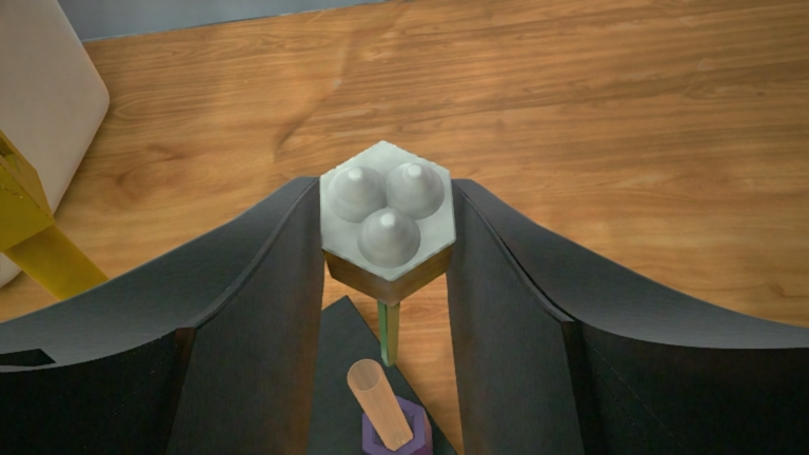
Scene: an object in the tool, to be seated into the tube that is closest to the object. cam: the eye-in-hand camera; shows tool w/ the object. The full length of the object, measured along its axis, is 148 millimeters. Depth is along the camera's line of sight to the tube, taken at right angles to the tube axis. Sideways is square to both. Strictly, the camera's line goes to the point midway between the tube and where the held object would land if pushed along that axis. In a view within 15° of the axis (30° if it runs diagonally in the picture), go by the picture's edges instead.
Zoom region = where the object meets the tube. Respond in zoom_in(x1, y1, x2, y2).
zoom_in(330, 270, 460, 400)
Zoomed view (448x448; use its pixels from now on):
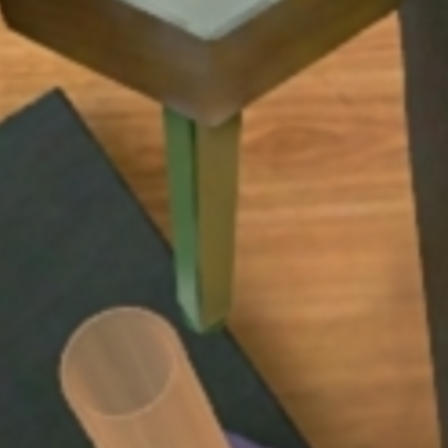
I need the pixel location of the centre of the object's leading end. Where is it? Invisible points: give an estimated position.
(205, 313)
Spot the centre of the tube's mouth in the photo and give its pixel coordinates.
(120, 364)
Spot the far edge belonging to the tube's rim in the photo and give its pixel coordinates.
(100, 321)
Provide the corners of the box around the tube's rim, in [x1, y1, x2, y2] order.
[69, 315, 172, 414]
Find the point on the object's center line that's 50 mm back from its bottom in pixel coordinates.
(203, 216)
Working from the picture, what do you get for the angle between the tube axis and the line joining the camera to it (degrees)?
27°
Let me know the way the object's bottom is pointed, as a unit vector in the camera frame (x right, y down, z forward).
[-0.02, 0.35, 0.94]
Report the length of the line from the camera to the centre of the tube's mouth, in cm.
23.1 cm
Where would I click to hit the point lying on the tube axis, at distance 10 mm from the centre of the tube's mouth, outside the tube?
(98, 322)
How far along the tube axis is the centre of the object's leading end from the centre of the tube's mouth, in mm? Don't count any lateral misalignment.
1.1 mm
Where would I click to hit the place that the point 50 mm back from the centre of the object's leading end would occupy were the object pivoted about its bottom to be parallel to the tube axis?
(94, 60)
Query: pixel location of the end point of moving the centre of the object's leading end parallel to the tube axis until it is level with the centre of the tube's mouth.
(207, 318)
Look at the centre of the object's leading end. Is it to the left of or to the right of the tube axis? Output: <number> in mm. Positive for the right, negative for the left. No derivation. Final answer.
9.8
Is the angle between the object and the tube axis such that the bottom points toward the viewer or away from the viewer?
away
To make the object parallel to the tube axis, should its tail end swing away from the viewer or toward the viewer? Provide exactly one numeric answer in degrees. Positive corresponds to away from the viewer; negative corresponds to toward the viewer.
19
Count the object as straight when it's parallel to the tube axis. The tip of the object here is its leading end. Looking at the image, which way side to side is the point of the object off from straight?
Left
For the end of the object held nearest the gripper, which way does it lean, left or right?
right
